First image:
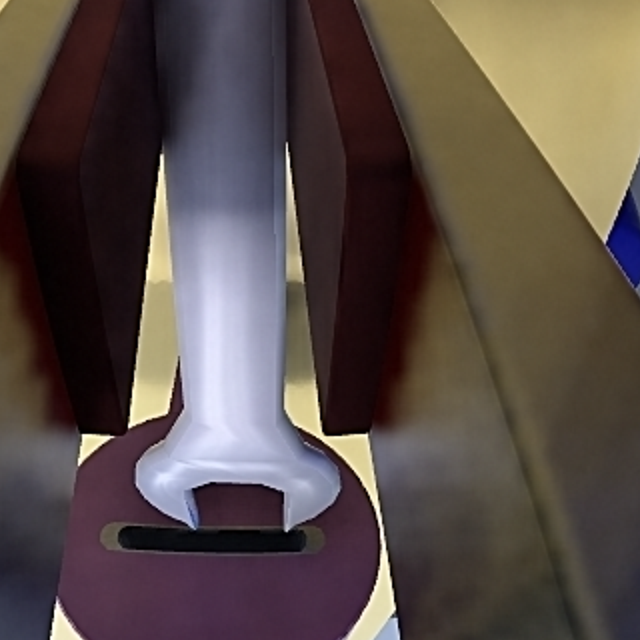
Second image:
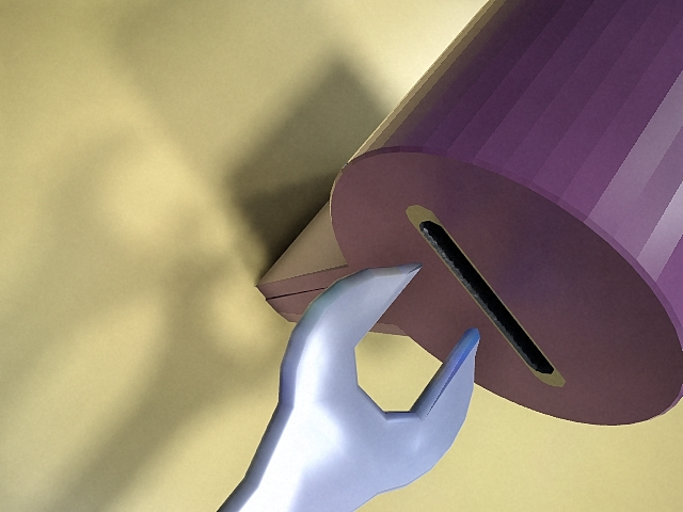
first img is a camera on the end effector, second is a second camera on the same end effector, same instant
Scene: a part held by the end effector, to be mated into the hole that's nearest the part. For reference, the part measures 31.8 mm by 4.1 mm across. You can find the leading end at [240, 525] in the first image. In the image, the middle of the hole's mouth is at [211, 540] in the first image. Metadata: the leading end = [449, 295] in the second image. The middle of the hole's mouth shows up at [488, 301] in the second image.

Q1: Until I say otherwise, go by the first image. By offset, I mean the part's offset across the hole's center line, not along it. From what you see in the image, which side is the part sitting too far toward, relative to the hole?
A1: The right
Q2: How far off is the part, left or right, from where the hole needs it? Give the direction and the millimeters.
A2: 5.0 mm right
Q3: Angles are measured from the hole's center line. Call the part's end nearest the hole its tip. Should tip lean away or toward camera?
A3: away
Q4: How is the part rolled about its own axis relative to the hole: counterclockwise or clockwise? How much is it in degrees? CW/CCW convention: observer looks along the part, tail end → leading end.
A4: 3 degrees clockwise
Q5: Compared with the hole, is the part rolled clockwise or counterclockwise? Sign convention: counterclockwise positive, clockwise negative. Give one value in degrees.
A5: -3
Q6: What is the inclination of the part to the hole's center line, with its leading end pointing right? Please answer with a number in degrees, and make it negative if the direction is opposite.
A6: -1
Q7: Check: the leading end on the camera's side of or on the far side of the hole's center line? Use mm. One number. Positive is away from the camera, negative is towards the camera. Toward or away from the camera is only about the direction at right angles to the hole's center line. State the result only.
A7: 1.5
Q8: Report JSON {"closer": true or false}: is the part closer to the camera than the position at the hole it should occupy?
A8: {"closer": false}
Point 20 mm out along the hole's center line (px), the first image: [206, 504]
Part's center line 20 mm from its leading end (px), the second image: [364, 400]
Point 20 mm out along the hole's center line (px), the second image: [416, 407]
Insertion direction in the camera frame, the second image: [0.57, -0.70, 0.43]
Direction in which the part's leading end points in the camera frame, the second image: [0.63, -0.71, 0.33]
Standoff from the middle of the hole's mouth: 3.5 mm
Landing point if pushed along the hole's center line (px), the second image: [461, 278]
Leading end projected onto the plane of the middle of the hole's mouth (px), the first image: [240, 531]
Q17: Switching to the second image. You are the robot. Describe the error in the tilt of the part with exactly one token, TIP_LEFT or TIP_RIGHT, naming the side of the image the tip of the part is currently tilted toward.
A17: TIP_RIGHT
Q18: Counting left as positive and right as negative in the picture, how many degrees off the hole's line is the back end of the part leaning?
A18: 3°
